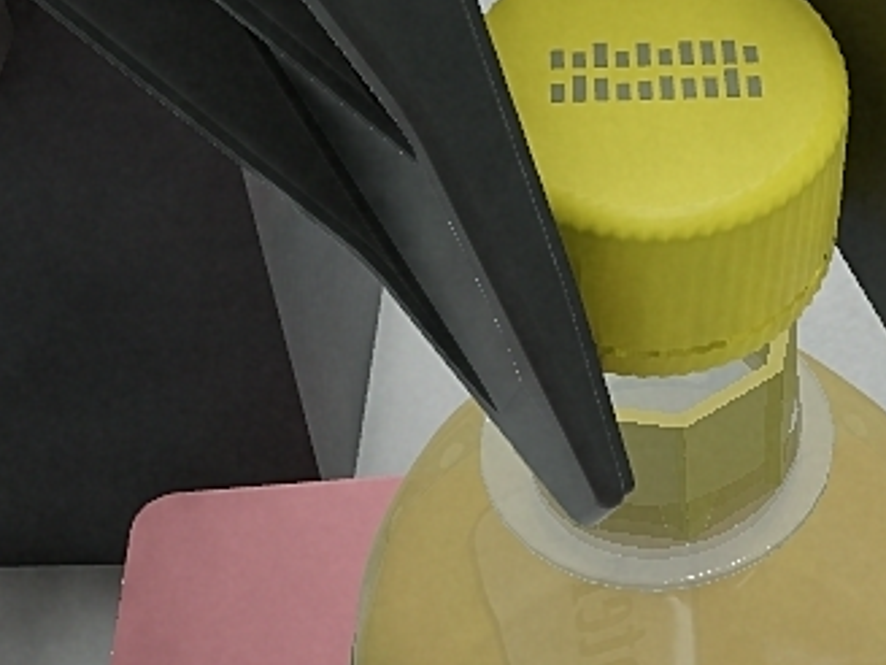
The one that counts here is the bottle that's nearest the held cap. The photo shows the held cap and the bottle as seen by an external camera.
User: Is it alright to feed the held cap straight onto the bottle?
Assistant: No. Swing the held cap's tail end 2° to the left and 6° away from the viewer, pivoting on its lower end. Move the held cap 4 mm toward the viewer. Then slide it straight on.
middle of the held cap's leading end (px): (651, 223)
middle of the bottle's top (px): (650, 309)
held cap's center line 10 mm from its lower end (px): (651, 149)
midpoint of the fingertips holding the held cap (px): (787, 407)
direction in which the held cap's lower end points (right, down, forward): [-0.03, 0.64, 0.76]
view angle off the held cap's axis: 37°
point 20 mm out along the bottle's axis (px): (640, 144)
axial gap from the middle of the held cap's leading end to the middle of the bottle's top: 7 mm
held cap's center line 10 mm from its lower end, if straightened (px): (646, 140)
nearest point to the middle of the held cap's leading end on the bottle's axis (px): (647, 258)
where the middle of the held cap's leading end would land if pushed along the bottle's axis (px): (653, 274)
